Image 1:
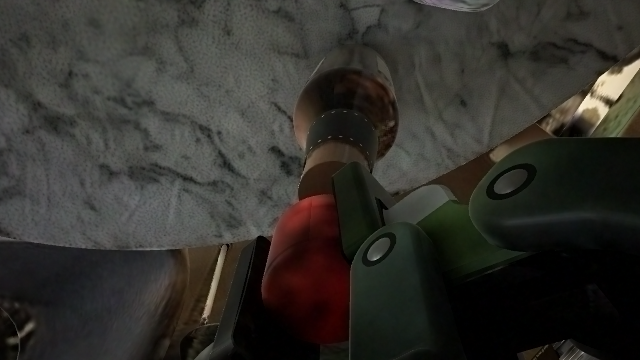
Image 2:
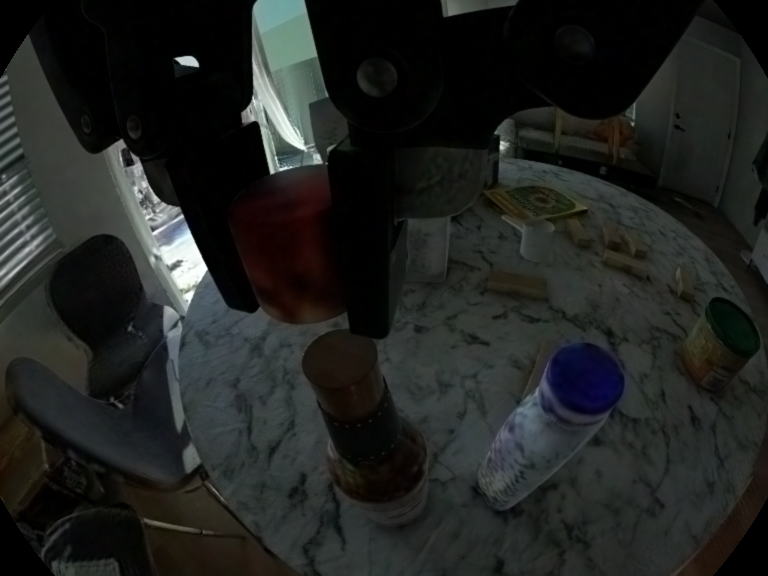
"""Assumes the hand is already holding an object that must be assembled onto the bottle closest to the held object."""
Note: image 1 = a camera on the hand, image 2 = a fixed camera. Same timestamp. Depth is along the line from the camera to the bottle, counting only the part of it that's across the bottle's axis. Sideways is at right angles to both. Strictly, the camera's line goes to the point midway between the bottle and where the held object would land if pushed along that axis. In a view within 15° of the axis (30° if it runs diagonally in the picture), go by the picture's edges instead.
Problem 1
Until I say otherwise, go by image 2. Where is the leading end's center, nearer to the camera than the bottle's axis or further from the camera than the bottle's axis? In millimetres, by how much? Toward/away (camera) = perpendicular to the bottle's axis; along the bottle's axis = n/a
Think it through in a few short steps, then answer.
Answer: Image 2: leading end at [313, 278], bottle at [338, 355]
Image 1: leading end at [327, 242], bottle at [333, 194]
Let g be the gap along the axis, d the offset away from image 2's camera, and s the offset to the right in image 2
s ≈ 0.2 mm
In image 2 it looks 17.2 mm out along the axis: 0.66 g + 0.75 d = 17.2
In image 1 it looks 0.4 mm across the axis (right is positive): -0.99 d + 0.11 s = 0.4
Solving: g = 26.5 mm, d = -0.4 mm
=> 0.4 mm nearer
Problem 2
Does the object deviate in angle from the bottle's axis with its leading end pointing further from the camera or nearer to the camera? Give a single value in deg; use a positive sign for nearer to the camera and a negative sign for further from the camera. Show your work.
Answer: If it were straight, the object would be seen about 57° from end-on
It's seen about 50° from end-on
Its rear end leans 57 - 50 = 7° nearer to the camera, so its leading end points further from the camera
=> -7
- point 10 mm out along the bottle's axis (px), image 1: [330, 210]
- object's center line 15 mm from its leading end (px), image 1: [329, 282]
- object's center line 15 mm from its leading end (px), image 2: [298, 217]
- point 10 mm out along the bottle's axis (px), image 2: [329, 330]
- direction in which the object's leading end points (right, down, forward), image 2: [0.05, 0.72, 0.69]
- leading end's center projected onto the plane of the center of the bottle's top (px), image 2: [339, 356]
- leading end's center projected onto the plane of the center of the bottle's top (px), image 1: [334, 194]
